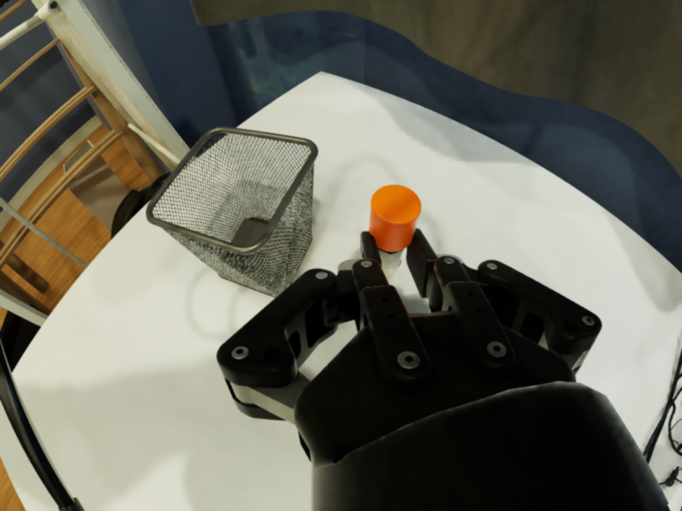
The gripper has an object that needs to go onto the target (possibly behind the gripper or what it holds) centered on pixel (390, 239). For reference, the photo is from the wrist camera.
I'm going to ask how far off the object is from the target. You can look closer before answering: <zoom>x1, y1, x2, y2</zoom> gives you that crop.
<zoom>340, 180, 440, 280</zoom>
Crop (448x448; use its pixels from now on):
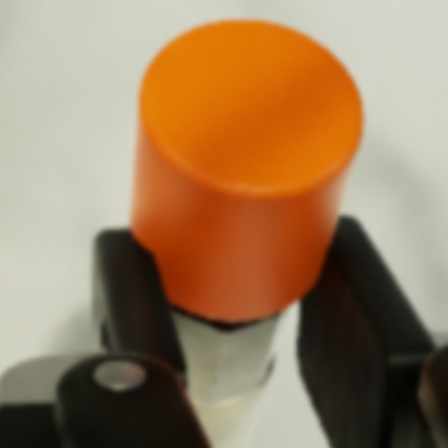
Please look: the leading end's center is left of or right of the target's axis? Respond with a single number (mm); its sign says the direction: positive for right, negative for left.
-0.5
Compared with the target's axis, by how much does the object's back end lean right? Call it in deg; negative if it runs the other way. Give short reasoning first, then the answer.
Leading end at (228, 237)
20 mm back along its center line: (246, 136)
If it were straight, that would be at (247, 139)
The difference has a component of 0.9 px left
At about 9.09 px/mm, that's 0.9 / 9.09 = 0.1 mm
Its back end leans asin(0.1 / 20) = 0° that way
So: 0
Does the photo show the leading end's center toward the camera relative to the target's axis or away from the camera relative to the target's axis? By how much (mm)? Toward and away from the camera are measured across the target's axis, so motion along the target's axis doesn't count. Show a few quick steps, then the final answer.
Leading end at (228, 237), target at (226, 266)
Gap along the axis ≈ 9.2 mm
Pushed straight on, it lands at (220, 276)
Its miss has a component of 11.5 px toward the camera
Scale that way ≈ 6.7 px/mm
Offset = 11.5 / 6.7 = 1.7 mm
So: toward, 1.7 mm
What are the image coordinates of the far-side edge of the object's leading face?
(243, 159)
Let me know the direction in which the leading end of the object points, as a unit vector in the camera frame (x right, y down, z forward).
[0.03, 0.49, 0.87]
